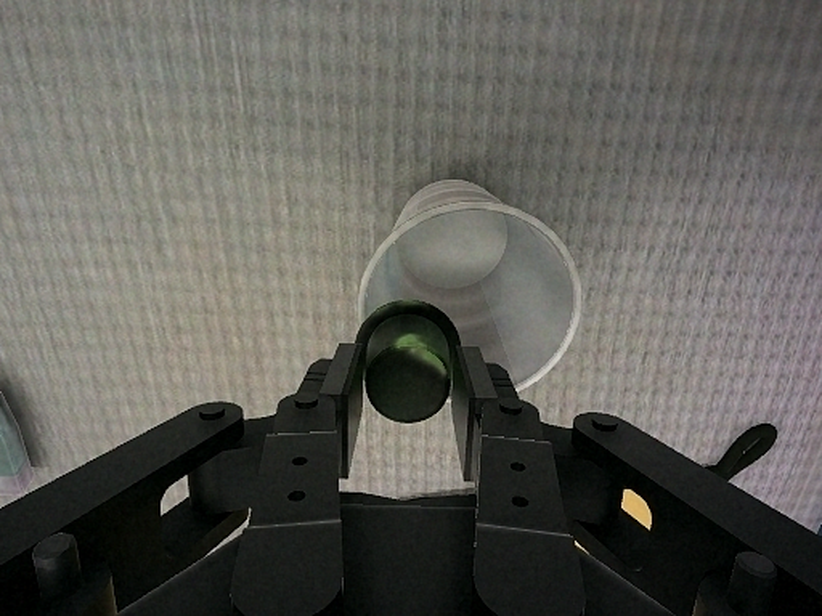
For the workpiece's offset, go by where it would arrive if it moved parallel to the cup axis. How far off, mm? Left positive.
21.4 mm

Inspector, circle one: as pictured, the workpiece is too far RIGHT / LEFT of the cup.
Left

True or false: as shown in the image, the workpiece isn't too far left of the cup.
False

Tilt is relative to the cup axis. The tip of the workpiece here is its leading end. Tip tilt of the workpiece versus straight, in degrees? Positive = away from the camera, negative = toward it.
+10°

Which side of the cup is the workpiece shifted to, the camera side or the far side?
The far side, 6.8 mm.
